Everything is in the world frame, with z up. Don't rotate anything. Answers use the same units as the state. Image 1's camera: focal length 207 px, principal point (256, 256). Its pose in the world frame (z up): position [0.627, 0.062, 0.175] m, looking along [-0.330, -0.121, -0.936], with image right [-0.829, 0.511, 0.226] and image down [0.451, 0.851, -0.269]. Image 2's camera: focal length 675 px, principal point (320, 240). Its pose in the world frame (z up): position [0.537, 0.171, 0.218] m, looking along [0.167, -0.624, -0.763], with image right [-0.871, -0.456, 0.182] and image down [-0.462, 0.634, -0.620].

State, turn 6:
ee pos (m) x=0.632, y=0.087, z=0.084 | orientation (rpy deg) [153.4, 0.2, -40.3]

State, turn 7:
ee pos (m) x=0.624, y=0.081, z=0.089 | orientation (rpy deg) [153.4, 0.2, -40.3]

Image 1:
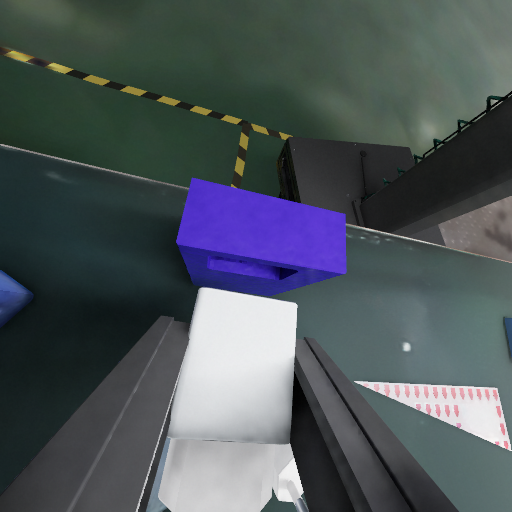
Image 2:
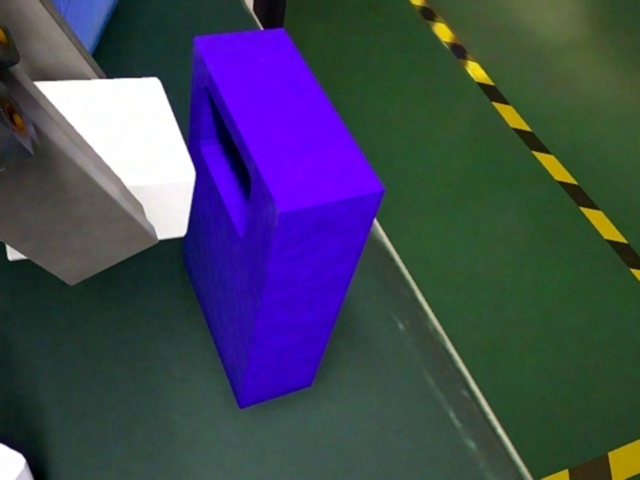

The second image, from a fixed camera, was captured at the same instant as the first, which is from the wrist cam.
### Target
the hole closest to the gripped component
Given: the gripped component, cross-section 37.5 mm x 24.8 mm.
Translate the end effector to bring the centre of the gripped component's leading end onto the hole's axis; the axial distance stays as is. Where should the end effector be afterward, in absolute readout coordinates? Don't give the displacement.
x=0.623, y=0.082, z=0.085
